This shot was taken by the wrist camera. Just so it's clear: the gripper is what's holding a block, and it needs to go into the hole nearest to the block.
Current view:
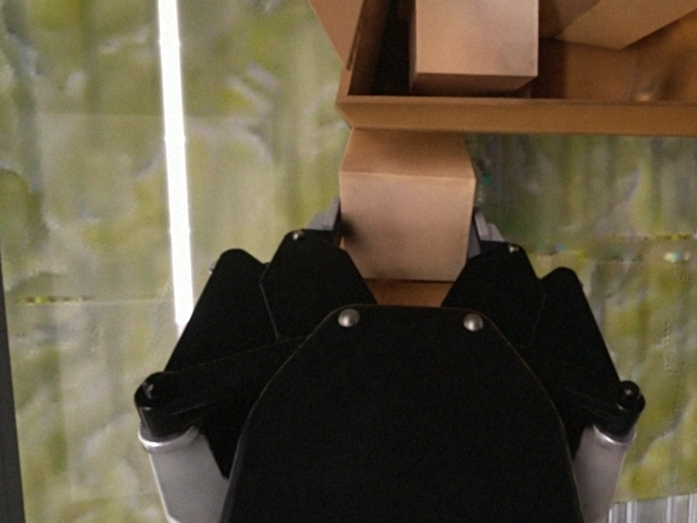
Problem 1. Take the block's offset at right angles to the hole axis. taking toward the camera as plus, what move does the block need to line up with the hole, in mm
-4.9 mm
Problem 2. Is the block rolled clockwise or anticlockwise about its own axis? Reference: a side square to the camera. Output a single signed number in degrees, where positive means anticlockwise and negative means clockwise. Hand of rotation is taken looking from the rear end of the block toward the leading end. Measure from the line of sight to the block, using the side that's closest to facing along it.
1
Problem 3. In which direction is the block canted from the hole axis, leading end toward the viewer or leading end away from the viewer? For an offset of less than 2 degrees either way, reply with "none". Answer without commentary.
away
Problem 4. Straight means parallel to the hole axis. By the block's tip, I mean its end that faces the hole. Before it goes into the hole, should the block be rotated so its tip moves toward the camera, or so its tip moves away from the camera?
It should be rotated so its tip moves toward the camera.
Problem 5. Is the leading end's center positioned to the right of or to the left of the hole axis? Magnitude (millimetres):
0.4 mm left
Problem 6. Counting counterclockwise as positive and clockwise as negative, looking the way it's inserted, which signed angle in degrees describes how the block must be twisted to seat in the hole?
3°
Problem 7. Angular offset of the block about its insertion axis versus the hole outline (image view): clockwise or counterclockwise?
clockwise
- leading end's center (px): [405, 243]
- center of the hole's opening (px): [405, 253]
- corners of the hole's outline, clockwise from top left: [355, 228], [448, 230], [466, 283], [349, 284]
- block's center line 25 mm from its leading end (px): [407, 204]
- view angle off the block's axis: 53 degrees
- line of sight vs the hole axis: 60 degrees
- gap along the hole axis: 9.1 mm
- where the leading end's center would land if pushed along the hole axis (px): [404, 257]
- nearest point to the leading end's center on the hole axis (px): [406, 239]
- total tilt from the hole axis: 9 degrees
